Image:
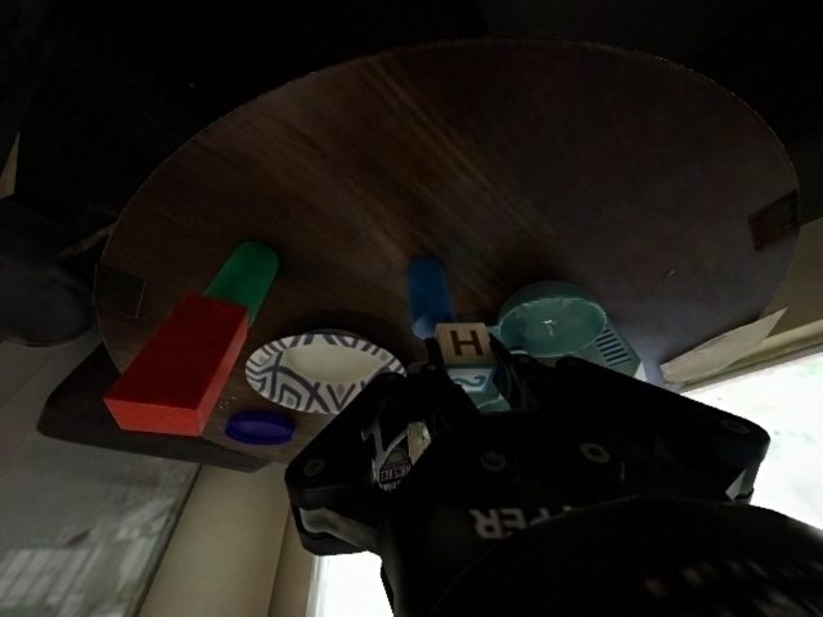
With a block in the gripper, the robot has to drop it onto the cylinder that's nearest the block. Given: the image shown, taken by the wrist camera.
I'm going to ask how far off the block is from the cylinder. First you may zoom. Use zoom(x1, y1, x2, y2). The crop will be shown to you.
zoom(370, 260, 510, 400)
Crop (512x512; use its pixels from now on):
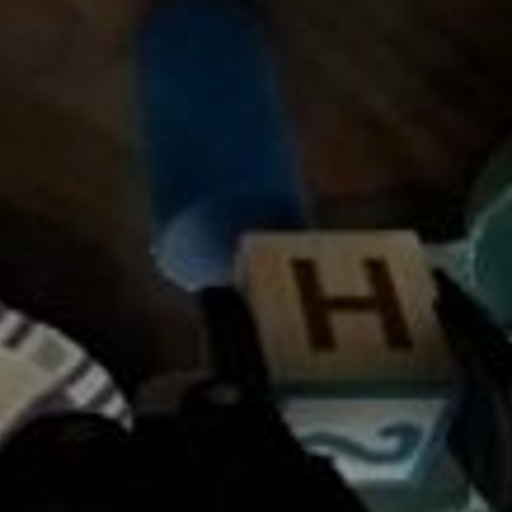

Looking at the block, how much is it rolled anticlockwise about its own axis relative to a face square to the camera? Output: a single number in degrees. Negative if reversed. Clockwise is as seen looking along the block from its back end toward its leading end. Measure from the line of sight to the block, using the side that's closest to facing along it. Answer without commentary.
-19

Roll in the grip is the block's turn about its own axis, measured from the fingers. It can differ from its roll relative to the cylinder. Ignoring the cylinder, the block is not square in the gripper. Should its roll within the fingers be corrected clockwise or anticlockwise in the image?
Anticlockwise

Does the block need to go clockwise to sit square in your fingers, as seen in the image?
No

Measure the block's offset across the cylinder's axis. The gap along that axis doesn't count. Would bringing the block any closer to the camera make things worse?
No

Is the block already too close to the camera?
No
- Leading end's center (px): (312, 285)
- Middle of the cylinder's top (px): (234, 247)
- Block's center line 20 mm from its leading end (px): (335, 381)
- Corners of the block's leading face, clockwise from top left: (238, 229), (417, 228), (376, 334), (217, 336)
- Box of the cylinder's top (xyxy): [154, 192, 314, 296]
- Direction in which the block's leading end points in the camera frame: [-0.07, -0.70, 0.71]
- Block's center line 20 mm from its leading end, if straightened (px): (335, 382)
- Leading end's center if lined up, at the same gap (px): (240, 283)
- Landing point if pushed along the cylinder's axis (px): (303, 249)
